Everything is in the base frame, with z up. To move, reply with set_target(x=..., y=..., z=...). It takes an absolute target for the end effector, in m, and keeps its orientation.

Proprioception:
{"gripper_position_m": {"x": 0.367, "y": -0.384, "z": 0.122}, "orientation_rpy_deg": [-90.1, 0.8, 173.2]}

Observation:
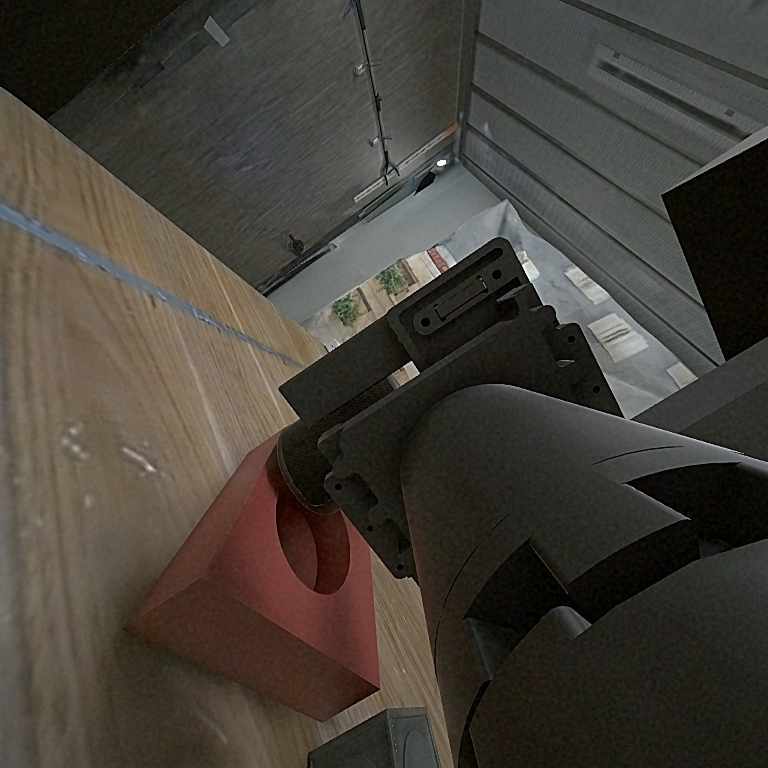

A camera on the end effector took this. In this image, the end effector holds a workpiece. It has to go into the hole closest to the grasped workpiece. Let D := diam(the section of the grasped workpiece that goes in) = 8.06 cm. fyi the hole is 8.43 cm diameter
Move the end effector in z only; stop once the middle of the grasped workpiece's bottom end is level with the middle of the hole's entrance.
set_target(x=0.367, y=-0.384, z=0.112)

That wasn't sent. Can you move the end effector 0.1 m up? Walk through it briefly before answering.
Now at {"x": 0.367, "y": -0.384, "z": 0.122}
Move by {"x": 0.000, "y": 0.000, "z": 0.100}
x: 0.367 + 0.000 = 0.367
y: -0.384 + 0.000 = -0.384
z: 0.122 + 0.100 = 0.222
Final answer: set_target(x=0.367, y=-0.384, z=0.222)
